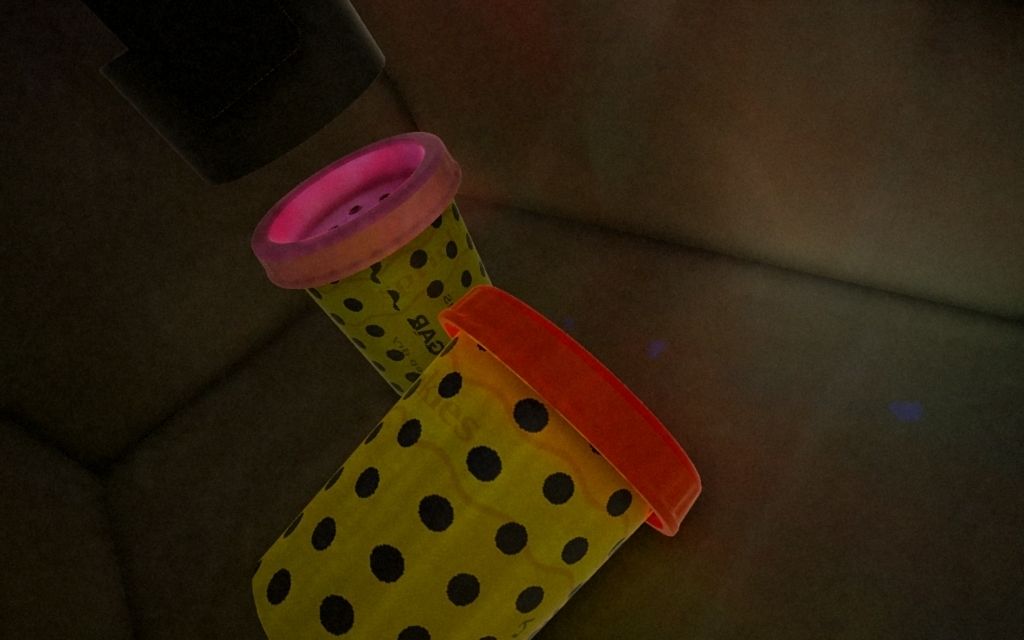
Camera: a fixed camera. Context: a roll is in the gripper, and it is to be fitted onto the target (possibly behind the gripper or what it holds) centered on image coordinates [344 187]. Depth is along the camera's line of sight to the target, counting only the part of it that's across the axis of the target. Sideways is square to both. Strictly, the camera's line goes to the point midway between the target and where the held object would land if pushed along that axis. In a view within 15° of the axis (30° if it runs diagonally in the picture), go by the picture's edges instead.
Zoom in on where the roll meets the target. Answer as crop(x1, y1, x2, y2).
crop(190, 0, 570, 380)
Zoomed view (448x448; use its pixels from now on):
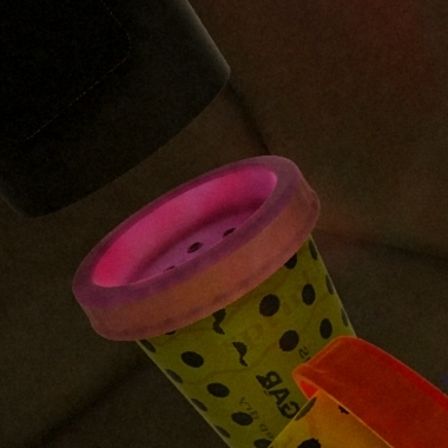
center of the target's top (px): (182, 220)
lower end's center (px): (124, 139)
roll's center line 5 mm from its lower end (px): (105, 115)
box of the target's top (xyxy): [70, 153, 294, 300]
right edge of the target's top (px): (290, 156)
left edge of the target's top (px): (68, 287)
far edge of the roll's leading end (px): (112, 120)
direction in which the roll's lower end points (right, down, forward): [0.45, 0.66, 0.60]
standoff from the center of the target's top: 18 mm
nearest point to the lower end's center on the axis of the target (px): (128, 137)

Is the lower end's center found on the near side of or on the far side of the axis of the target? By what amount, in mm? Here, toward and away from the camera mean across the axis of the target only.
0 mm

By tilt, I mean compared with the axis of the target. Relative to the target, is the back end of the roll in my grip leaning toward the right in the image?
No

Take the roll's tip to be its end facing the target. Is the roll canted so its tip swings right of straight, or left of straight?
Right

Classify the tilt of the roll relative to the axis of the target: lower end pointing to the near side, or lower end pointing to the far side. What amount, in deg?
1° to the far side
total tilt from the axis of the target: 5°
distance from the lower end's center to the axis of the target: 1 mm
